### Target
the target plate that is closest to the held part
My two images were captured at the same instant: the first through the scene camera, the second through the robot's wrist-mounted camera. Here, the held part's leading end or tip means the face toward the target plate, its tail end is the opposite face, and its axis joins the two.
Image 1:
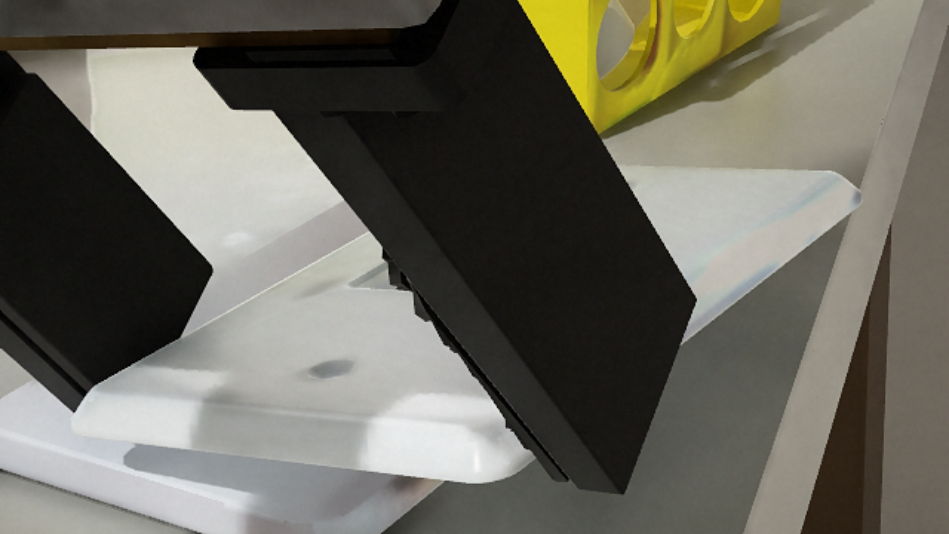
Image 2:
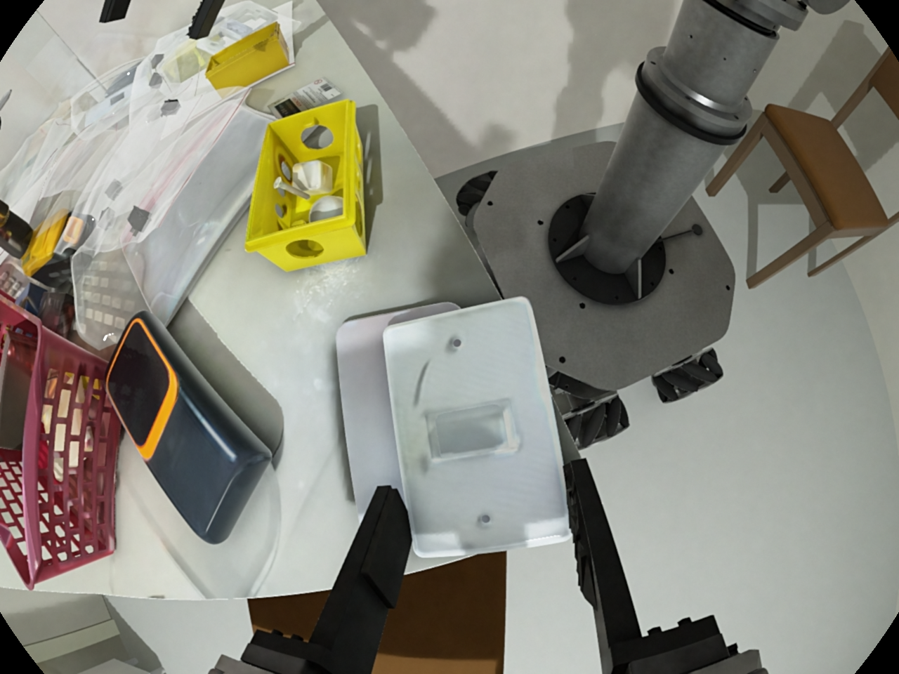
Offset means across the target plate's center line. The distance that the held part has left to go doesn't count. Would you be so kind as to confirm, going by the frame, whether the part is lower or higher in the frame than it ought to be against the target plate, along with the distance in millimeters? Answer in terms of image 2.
Lower, 3.1 mm
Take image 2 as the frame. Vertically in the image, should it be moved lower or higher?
Higher
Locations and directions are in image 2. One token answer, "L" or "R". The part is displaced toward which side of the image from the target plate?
R
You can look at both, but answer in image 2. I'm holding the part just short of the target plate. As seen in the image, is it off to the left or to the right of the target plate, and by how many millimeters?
To the right, 30.5 mm
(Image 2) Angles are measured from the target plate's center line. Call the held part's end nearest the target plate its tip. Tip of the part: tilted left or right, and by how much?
Right by 8°
